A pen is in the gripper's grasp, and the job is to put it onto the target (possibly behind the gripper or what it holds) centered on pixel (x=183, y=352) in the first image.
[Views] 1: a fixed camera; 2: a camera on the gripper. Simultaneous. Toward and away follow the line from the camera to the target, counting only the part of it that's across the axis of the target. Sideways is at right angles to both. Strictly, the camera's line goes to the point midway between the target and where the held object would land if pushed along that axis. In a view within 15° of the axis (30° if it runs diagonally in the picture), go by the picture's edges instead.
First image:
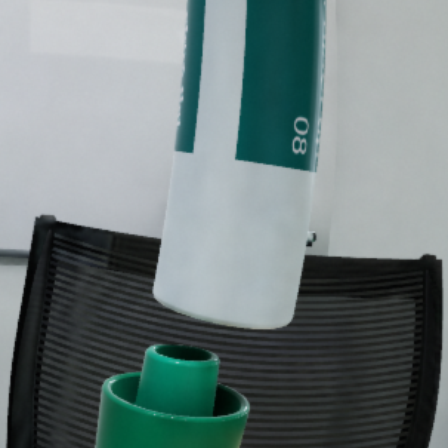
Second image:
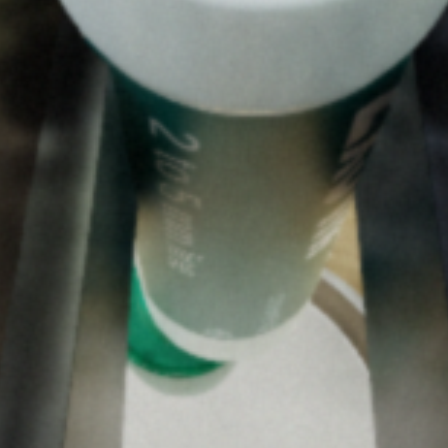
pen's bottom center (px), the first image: (222, 308)
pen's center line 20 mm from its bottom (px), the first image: (247, 143)
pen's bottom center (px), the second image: (227, 276)
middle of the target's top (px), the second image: (178, 283)
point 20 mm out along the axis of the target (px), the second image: (174, 230)
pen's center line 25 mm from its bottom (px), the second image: (230, 225)
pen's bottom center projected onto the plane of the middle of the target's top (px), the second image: (226, 288)
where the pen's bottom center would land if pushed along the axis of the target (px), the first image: (215, 350)
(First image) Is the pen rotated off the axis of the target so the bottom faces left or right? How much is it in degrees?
3° left
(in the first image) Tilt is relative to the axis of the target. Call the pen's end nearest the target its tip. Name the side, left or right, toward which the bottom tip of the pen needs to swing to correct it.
right
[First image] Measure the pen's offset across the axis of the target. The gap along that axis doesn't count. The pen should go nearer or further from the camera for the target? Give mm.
Nearer, 4 mm.
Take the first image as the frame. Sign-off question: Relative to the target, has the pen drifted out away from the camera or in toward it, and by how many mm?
Out away from the camera, 4 mm
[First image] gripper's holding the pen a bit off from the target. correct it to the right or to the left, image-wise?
to the left
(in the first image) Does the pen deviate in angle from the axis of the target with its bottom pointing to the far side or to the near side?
far side
